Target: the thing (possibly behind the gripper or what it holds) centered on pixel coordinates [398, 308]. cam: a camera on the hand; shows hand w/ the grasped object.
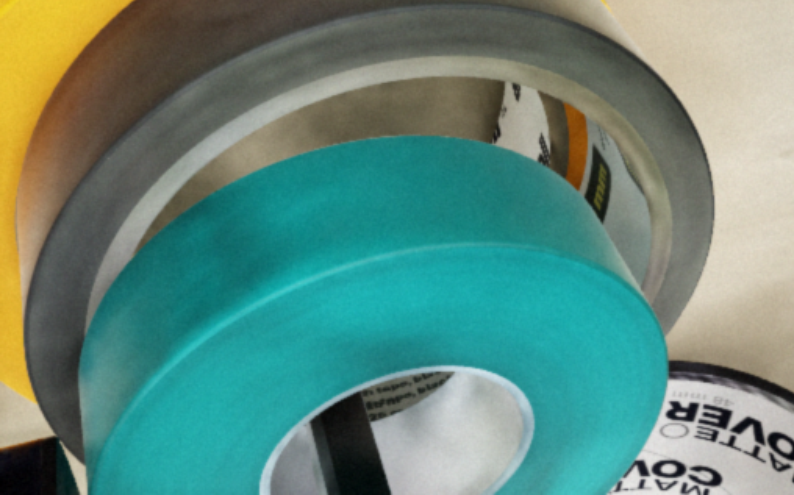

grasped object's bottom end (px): (363, 347)
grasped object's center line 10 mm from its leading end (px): (381, 403)
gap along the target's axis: 1.2 mm
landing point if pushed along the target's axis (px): (361, 341)
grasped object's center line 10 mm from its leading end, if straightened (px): (382, 402)
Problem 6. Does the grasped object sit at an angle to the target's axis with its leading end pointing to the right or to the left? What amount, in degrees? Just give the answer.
1 degree right
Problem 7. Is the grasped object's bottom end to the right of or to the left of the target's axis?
left
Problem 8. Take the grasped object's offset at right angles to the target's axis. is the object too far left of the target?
yes
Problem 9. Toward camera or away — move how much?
3.5 mm toward the camera.
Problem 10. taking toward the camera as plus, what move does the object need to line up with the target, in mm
+3.5 mm
